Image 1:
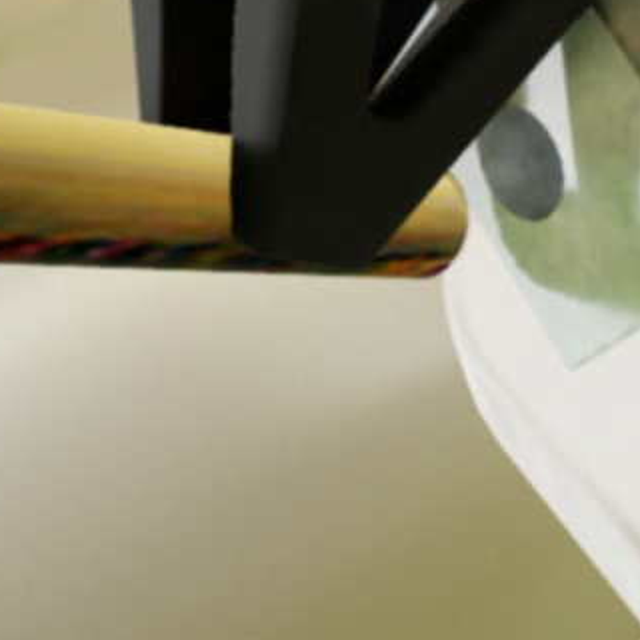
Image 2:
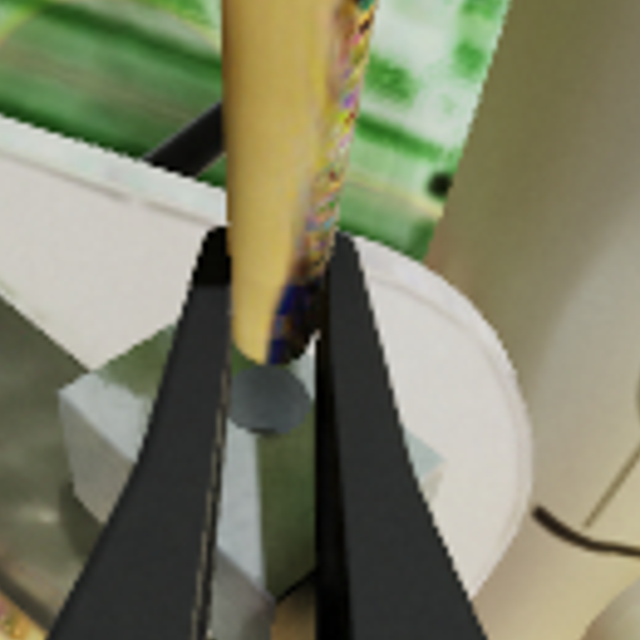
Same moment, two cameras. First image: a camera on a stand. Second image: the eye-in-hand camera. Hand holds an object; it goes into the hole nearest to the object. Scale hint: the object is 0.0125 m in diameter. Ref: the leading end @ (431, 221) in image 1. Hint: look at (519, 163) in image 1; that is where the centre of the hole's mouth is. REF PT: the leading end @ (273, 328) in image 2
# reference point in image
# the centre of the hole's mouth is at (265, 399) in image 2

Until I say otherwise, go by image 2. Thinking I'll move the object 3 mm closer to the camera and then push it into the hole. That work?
Not yet. Tilt the object's back end 24° farther from the camera, pivoting on its leading end. Then make that move, and guide it straight in.
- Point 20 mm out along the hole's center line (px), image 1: (383, 219)
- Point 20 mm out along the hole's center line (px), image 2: (273, 309)
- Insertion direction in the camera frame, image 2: [-0.02, 0.73, 0.68]
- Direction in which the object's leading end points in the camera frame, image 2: [0.02, 0.39, 0.92]
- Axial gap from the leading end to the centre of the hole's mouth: 13 mm
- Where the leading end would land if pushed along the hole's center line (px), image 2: (268, 386)
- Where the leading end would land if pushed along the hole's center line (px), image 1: (518, 183)
